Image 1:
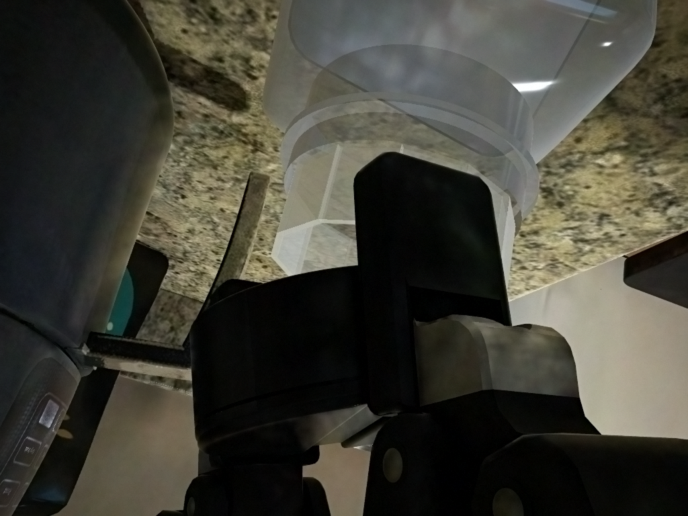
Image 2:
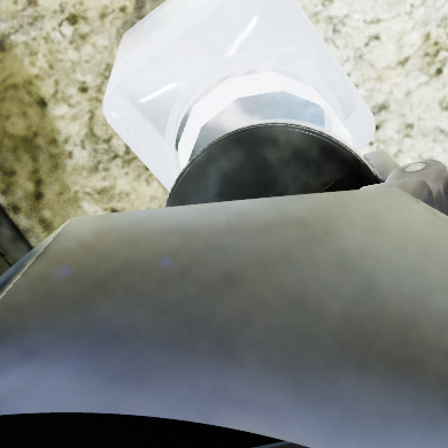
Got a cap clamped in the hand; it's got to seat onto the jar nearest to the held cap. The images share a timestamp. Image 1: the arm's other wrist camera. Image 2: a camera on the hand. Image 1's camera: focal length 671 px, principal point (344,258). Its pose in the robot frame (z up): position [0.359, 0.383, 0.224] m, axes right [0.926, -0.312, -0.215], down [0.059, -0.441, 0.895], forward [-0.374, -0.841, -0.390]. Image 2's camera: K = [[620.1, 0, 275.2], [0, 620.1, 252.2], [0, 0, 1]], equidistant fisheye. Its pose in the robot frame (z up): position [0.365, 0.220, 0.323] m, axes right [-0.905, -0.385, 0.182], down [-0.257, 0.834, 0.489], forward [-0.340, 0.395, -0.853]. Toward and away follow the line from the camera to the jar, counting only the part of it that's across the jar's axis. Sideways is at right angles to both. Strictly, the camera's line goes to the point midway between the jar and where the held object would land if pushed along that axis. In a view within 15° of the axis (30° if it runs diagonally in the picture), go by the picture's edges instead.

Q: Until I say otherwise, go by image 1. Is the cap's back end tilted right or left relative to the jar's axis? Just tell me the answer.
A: Right
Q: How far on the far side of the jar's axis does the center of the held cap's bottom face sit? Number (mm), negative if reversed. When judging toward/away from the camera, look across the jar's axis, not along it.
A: -6.2
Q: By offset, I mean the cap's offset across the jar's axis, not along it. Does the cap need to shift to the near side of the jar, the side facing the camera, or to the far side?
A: far
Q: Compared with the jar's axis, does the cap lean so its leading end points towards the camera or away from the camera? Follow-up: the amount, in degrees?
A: Towards, 1 degree
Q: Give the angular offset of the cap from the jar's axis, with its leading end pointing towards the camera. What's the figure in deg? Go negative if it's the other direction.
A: 1
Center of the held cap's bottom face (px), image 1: (338,317)
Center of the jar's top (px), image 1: (386,277)
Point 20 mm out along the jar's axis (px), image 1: (365,374)
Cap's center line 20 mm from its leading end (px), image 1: (354,428)
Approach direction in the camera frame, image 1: [0.22, -0.90, 0.39]
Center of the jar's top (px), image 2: (269,171)
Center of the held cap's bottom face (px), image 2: (281,224)
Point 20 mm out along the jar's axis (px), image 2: (284,203)
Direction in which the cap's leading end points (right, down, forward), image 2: [0.07, -0.26, 0.96]
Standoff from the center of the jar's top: 12.4 mm
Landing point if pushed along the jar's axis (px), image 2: (272,203)
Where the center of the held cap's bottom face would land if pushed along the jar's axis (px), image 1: (352,256)
